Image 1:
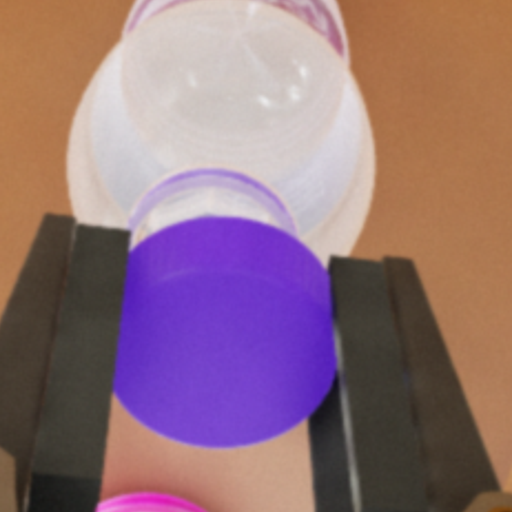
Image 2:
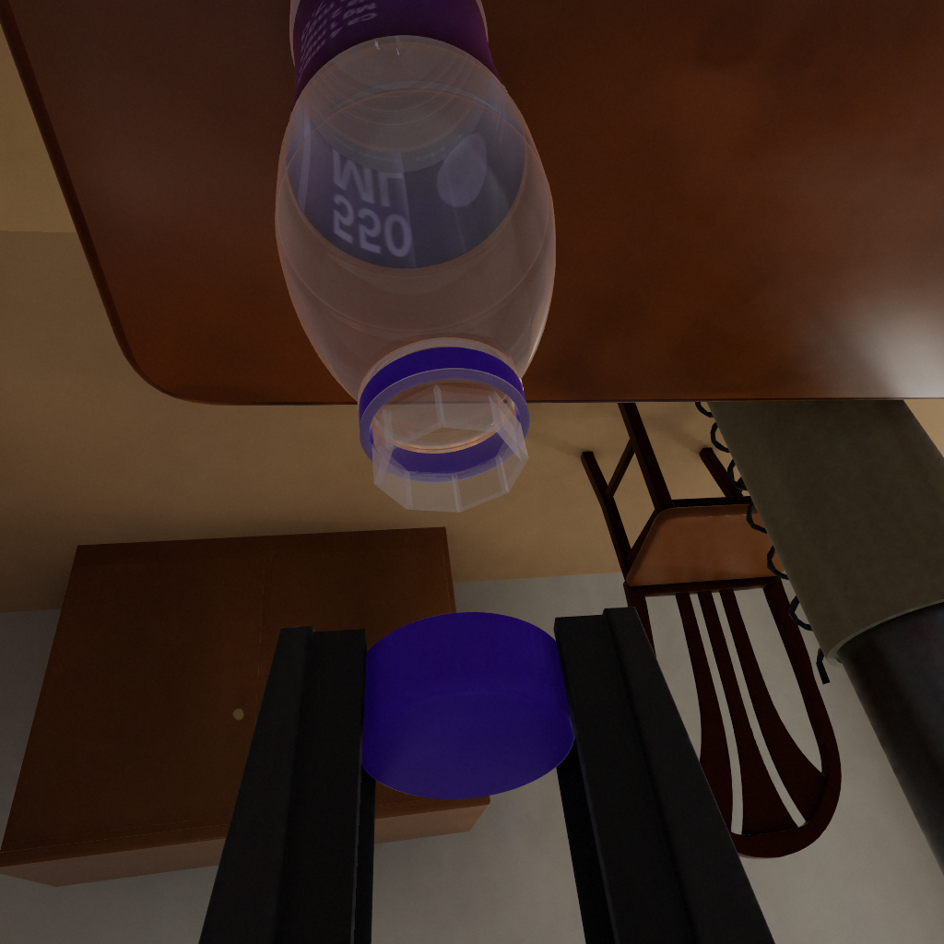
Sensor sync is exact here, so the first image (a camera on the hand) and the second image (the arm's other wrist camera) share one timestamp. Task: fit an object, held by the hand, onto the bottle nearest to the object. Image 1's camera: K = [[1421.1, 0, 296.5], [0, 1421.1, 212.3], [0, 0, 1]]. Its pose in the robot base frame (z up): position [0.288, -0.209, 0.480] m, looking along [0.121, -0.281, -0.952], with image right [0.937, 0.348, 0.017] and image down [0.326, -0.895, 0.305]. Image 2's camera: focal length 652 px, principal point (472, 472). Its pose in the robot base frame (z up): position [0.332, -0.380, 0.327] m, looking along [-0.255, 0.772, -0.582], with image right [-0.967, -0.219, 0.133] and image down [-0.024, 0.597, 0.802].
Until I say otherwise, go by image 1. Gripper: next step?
Swing the object's rear end 3° left and 15° toward the camera, pivoting on its leading end. Move the object 3 mm left and 9 mm away from the camera. Then push it straight on.

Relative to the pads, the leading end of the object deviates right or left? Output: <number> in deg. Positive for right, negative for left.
0
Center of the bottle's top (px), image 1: (207, 282)
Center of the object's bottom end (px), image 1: (221, 311)
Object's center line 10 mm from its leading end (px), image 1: (220, 356)
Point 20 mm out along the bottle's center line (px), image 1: (202, 329)
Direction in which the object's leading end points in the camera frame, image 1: [-0.03, -0.54, 0.84]
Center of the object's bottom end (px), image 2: (461, 678)
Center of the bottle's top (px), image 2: (451, 471)
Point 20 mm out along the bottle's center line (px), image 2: (465, 572)
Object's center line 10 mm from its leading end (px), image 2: (466, 738)
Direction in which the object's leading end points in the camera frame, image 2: [-0.08, -0.63, 0.77]
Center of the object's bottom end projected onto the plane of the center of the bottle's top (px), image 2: (439, 500)
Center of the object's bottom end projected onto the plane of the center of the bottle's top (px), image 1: (228, 235)

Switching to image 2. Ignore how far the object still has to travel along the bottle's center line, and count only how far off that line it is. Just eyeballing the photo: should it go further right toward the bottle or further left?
It should go further right.

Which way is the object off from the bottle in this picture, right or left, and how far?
Left, 3 mm

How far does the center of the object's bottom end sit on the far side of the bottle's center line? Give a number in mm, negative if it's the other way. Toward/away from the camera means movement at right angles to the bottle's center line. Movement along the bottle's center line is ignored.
9

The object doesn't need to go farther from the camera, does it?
No, it doesn't.
